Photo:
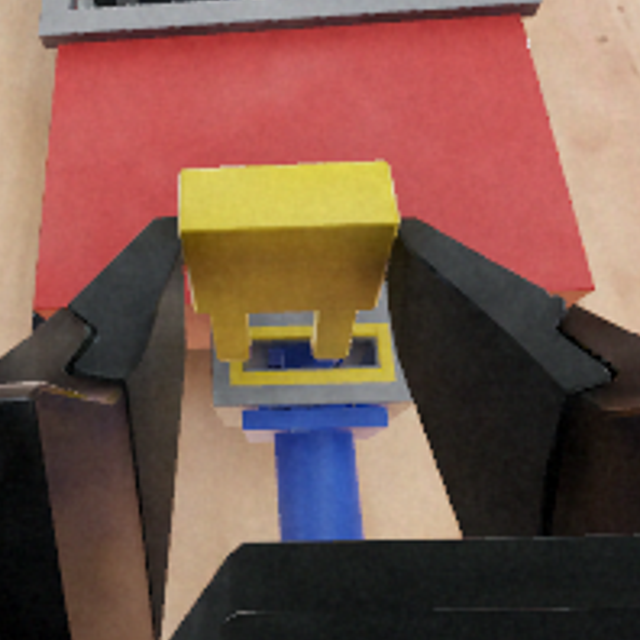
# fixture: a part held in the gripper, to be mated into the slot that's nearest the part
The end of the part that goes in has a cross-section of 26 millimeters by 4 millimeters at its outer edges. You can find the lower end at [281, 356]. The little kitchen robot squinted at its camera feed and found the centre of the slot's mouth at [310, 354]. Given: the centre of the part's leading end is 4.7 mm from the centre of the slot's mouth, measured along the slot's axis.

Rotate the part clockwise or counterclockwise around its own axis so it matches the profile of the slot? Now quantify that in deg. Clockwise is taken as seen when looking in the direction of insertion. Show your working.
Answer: Across its lower end, its midline runs from [221, 358] to [341, 355]
Matched to the slot, that would run from [221, 358] to [341, 355]
So it's rolled about 0°
So: 0 degrees

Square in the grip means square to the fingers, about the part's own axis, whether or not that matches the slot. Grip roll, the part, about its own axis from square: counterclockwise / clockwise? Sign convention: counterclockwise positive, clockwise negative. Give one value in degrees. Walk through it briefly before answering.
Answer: Across its lower end, its midline runs from [221, 358] to [341, 355]
Square in the fingers, that would run from [221, 358] to [341, 354]
So it's rolled about 1° clockwise
So: -1

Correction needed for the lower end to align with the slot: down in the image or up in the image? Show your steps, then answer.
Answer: Lower end at [281, 356], slot at [310, 354]
Gap along the axis ≈ 4.7 mm
Pushed straight in, it lands at [280, 360]
Its miss has a component of 6.3 px down in the image
Scale that way ≈ 4.88 px/mm
Offset = 6.3 / 4.88 = 1.3 mm
So: up

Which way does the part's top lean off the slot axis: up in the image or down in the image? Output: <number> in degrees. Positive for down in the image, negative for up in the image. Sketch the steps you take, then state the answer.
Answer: Lower end at [281, 356]
50 mm back along its center line: [284, 233]
If it were straight, that would be at [284, 293]
The difference has a component of 61.9 px up in the image
At about 6.6 px/mm, that's 61.9 / 6.6 = 9.4 mm
Its top leans asin(9.4 / 50) = 11° that way, so its lower end points down in the image
So: -11

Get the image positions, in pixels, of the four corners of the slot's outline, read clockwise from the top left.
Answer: [242, 340], [376, 336], [380, 368], [243, 372]

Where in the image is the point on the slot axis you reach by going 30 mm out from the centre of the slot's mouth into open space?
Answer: [318, 322]
